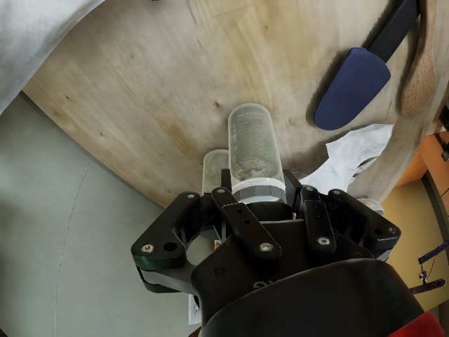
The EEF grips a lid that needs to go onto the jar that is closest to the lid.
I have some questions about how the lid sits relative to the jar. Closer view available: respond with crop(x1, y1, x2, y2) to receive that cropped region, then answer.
crop(210, 170, 310, 270)
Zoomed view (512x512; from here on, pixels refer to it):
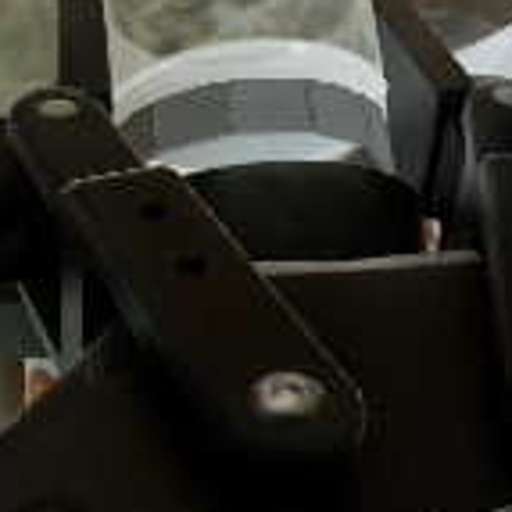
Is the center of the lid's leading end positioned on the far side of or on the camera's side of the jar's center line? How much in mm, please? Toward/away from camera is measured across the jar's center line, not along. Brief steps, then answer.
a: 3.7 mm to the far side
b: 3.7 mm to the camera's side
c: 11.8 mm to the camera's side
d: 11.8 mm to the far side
Leading end at [254, 234], jar at [251, 193]
Gap along the axis ≈ 8.2 mm
Pushed straight on, it lands at [249, 184]
Its miss has a component of 9.3 px towards the camera
Scale that way ≈ 2.53 px/mm
Offset = 9.3 / 2.53 = 3.7 mm
Final answer: b
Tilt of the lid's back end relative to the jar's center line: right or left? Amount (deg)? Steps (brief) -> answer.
Leading end at [254, 234]
10 mm back along its center line: [260, 297]
If it were straight, that would be at [260, 297]
The difference has a component of 0.1 px left
At about 6.9 px/mm, that's 0.1 / 6.9 = 0.0 mm
Its back end leans asin(0.0 / 10) = 0° that way
Final answer: 0°
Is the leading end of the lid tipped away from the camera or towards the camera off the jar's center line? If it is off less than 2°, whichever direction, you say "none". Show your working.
Leading end at [254, 234]
10 mm back along its center line: [260, 297]
If it were straight, that would be at [260, 297]
The difference has a component of 0.4 px towards the camera
At about 1.99 px/mm, that's 0.4 / 1.99 = 0.2 mm
Its back end leans asin(0.2 / 10) = 1° that way, so its leading end points away from the camera
Final answer: none
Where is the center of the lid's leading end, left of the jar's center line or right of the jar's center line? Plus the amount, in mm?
left, 0.2 mm
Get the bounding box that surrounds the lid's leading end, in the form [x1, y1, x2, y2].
[85, 159, 421, 290]
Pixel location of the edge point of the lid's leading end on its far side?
[259, 287]
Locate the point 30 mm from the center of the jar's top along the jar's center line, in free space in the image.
[269, 381]
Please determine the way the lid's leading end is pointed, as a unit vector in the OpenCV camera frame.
[-0.01, -0.81, 0.58]
